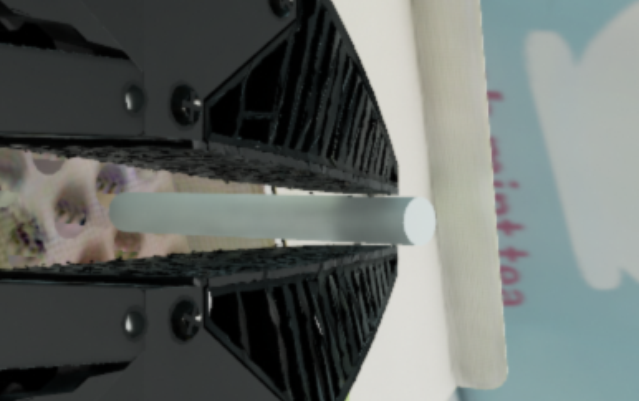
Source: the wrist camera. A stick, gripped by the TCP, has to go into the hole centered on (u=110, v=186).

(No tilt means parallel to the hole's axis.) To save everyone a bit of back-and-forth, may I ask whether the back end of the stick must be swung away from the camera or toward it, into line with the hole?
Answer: Away
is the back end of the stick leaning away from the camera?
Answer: no
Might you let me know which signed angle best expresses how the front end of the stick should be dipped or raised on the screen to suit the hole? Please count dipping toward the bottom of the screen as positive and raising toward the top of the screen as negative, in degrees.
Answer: -3°
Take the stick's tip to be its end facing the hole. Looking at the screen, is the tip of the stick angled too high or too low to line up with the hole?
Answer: Too low
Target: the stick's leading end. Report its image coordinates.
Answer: (125, 212)
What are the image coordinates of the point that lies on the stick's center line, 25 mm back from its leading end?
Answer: (221, 215)
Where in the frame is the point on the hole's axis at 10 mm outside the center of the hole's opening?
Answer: (159, 191)
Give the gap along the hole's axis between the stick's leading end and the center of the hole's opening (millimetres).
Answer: 3.7
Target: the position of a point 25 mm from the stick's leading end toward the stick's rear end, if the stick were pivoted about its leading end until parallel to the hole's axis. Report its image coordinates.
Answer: (249, 225)
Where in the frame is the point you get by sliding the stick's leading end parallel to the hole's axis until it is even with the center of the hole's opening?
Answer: (106, 210)
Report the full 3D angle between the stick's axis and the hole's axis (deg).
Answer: 19
